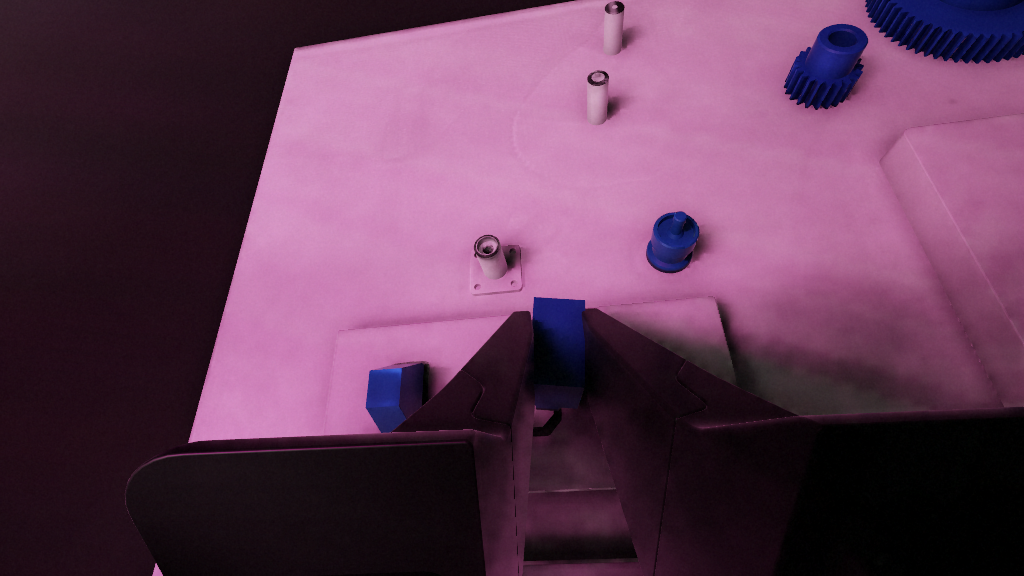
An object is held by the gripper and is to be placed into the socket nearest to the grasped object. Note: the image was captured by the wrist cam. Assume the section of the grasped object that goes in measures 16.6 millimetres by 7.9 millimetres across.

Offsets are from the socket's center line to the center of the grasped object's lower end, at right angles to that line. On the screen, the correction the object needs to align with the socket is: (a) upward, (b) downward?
(b) downward
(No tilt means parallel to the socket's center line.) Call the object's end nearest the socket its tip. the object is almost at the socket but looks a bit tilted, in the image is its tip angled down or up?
its tip is angled down.
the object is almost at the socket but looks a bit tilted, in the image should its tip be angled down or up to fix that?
its tip should be angled up.
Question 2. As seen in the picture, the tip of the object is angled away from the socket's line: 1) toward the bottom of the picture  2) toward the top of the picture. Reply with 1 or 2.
1
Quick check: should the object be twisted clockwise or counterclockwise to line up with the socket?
counterclockwise
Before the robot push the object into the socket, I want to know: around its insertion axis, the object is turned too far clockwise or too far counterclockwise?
Too far clockwise
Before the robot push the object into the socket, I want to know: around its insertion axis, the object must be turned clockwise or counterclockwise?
Counterclockwise
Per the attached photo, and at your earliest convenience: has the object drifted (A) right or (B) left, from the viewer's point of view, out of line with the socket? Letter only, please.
A
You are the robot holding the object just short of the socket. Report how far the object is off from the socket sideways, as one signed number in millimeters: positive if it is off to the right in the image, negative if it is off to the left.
+5 mm
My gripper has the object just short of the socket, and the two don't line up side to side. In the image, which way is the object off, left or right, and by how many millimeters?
Right, 5 mm
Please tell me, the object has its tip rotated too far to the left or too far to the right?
Too far to the left.
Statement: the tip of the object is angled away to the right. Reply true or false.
false
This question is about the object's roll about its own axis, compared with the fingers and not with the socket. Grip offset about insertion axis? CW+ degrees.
+6.9°
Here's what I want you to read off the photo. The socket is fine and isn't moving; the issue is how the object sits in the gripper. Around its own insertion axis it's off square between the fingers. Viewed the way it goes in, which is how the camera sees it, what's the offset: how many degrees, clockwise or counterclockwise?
6.9 degrees clockwise
